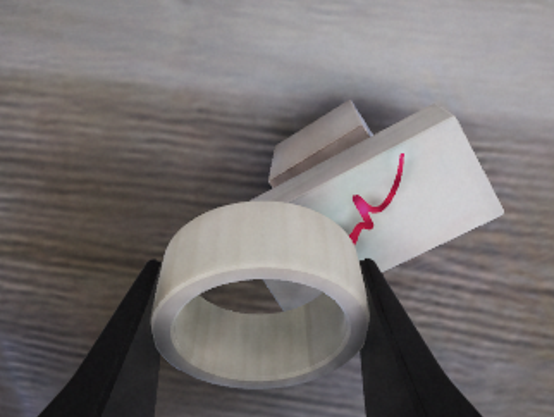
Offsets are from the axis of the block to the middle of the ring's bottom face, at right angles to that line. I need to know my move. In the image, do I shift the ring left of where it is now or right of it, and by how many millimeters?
Right of it, 24.8 mm
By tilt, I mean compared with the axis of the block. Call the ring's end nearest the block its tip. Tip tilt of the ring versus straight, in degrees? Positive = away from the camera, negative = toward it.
-20°
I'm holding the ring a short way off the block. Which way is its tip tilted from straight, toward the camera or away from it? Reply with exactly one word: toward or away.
toward
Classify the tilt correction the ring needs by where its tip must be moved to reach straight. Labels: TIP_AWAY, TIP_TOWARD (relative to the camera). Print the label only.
TIP_AWAY
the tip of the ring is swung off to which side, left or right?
left
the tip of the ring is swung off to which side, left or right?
left
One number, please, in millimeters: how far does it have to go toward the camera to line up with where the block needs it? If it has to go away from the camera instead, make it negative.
+2.8 mm
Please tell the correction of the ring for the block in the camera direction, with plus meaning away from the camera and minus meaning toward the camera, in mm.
-2.8 mm
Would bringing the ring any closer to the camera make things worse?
No
